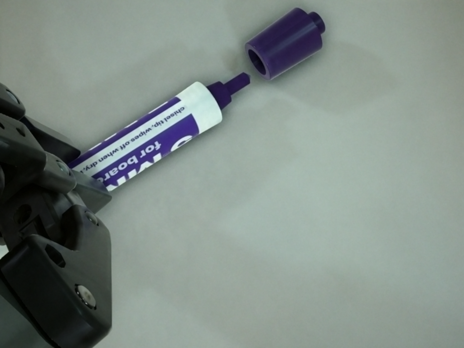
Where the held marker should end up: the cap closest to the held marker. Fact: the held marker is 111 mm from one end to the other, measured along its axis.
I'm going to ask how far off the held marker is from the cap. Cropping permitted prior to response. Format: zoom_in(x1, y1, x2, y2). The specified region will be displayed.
zoom_in(160, 10, 300, 150)
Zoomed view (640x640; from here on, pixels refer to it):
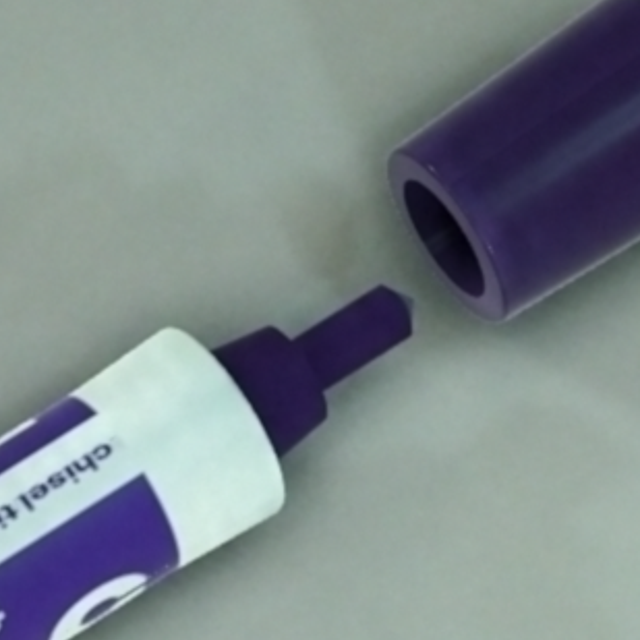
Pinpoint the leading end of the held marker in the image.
[413, 298]
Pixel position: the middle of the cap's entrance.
[443, 238]
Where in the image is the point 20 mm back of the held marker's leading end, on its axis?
[214, 424]
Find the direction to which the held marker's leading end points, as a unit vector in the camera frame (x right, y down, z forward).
[0.80, -0.54, 0.25]
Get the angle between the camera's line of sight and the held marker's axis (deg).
70
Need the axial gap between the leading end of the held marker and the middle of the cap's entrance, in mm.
5
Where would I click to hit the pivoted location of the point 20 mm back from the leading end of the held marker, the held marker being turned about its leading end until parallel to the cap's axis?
[213, 431]
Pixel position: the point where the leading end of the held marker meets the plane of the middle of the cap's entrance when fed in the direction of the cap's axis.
[461, 266]
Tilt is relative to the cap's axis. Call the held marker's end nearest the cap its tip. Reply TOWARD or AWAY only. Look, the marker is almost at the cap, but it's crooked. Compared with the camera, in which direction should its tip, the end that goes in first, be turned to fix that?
TOWARD
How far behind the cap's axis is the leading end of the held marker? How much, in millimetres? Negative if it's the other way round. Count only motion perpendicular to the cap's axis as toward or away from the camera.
0
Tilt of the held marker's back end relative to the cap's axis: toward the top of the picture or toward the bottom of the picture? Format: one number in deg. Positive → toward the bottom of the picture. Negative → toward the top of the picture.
-1
